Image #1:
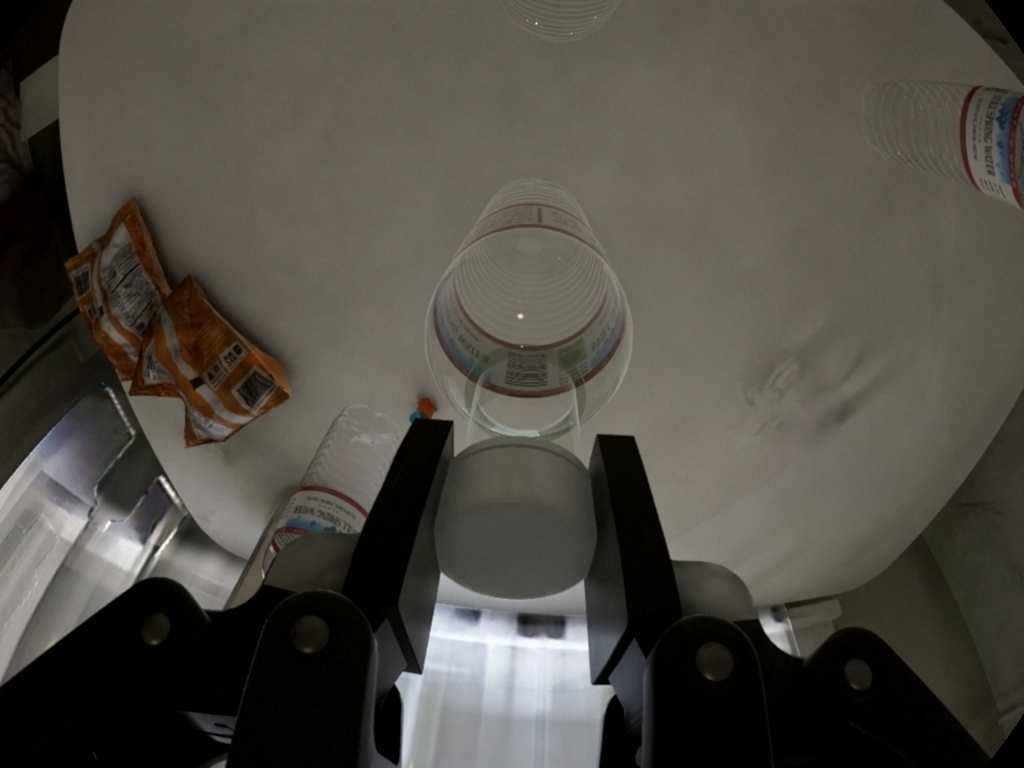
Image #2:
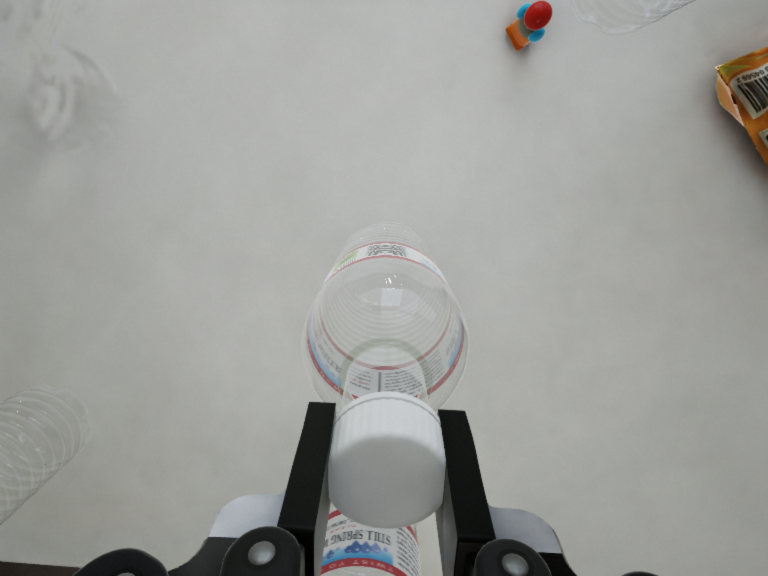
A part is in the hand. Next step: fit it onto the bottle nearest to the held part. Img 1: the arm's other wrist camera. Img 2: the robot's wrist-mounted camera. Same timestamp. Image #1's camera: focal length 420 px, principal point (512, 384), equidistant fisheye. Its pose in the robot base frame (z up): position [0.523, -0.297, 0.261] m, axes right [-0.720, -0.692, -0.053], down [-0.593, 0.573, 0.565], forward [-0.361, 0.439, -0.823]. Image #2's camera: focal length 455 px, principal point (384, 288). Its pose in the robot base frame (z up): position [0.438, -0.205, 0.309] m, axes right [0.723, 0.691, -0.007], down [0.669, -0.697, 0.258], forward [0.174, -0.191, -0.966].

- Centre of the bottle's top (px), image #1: (525, 400)
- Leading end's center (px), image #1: (516, 496)
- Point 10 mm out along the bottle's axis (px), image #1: (523, 427)
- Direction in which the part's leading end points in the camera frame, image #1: [0.05, -0.48, 0.88]
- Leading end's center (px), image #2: (387, 439)
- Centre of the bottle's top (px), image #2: (385, 383)
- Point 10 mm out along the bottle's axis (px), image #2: (385, 399)
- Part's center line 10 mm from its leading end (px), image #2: (387, 469)
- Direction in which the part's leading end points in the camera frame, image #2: [0.01, -0.35, 0.94]
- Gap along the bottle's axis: 29.8 mm
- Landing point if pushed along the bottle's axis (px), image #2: (387, 383)
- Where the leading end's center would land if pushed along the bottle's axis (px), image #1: (522, 400)
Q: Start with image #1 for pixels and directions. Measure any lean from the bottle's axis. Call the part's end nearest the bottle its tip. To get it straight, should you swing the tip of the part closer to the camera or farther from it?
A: closer
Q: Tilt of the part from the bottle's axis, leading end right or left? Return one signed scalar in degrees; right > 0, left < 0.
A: 0
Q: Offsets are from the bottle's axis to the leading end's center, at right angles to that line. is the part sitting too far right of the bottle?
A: no
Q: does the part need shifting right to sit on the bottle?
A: yes
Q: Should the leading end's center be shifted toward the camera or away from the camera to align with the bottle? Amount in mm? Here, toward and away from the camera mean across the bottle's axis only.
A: Away, 0.1 mm
